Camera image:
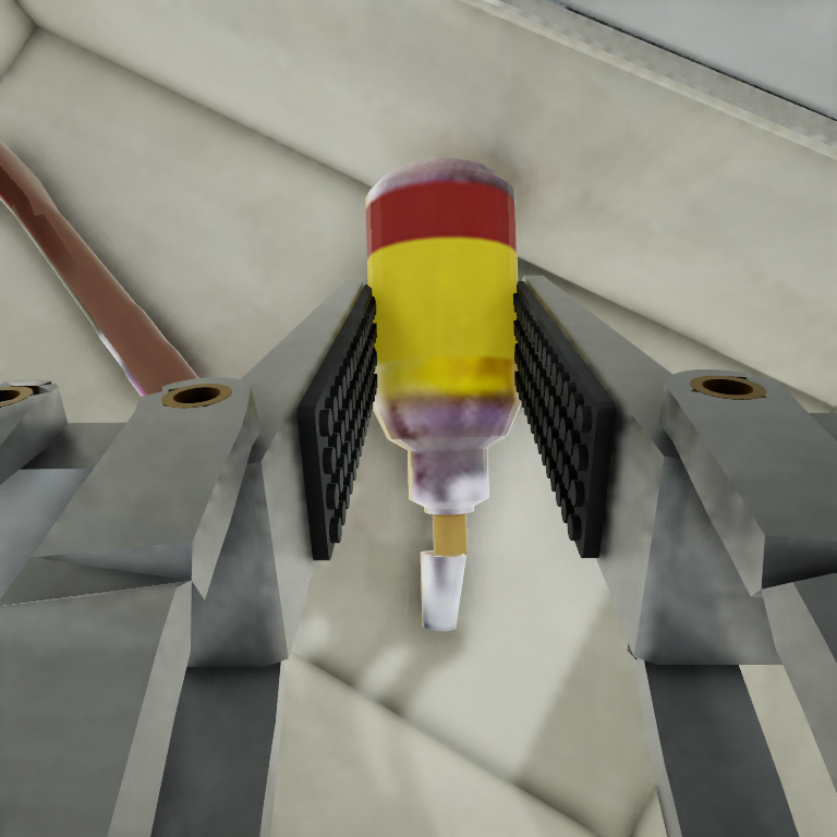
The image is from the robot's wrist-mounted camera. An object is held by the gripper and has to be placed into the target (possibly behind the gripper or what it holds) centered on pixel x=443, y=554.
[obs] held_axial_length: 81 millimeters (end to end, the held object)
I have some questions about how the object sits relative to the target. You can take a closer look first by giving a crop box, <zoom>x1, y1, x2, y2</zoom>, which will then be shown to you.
<zoom>330, 420, 510, 600</zoom>
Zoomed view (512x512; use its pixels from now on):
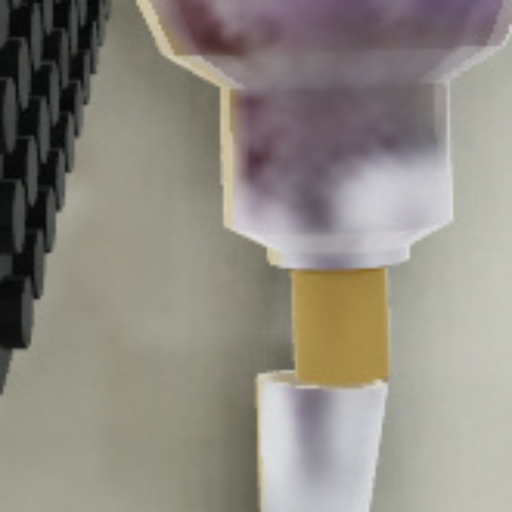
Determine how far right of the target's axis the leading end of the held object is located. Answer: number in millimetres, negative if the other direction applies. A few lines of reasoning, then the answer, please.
Leading end at (343, 374), target at (321, 380)
Gap along the axis ≈ 1.6 mm
Pushed straight in, it lands at (341, 396)
Its miss has a component of 21.0 px right
Scale that way ≈ 12.72 px/mm
Offset = 21.0 / 12.72 = 1.7 mm
Answer: 1.7
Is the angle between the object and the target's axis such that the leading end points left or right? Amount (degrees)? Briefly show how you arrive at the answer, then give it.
Leading end at (343, 374)
20 mm back along its center line: (335, 114)
If it were straight, that would be at (357, 114)
The difference has a component of 22.8 px left
At about 12.99 px/mm, that's 22.8 / 12.99 = 1.8 mm
Its back end leans asin(1.8 / 20) = 5° that way, so its leading end points right
Answer: 5 degrees right
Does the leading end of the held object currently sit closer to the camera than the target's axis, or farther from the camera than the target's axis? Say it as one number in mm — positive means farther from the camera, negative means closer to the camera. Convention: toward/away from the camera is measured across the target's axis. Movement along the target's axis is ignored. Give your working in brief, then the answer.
Leading end at (343, 374), target at (321, 380)
Gap along the axis ≈ 1.6 mm
Pushed straight in, it lands at (341, 396)
Its miss has a component of 13.8 px closer to the camera
Scale that way ≈ 1.65 px/mm
Offset = 13.8 / 1.65 = 8.4 mm
Answer: -8.4
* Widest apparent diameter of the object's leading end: 97 px
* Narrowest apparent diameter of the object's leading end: 19 px
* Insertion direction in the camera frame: [-0.06, 0.99, -0.09]
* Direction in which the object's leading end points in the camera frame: [0.03, 1.00, -0.02]
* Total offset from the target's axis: 8.5 mm
